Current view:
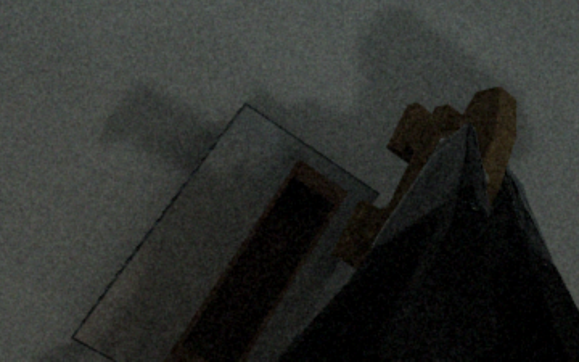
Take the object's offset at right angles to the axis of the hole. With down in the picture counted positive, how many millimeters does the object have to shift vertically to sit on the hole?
24 mm

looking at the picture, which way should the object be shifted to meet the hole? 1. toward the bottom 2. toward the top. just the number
1

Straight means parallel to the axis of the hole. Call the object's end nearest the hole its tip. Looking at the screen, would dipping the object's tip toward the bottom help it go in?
No

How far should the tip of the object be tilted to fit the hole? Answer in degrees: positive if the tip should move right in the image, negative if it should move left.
+10°

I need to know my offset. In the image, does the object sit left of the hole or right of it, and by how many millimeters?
Right of it, 30 mm

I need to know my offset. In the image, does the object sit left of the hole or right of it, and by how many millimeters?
Right of it, 30 mm

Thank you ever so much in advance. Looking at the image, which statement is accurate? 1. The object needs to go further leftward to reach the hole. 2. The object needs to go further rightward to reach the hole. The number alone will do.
1
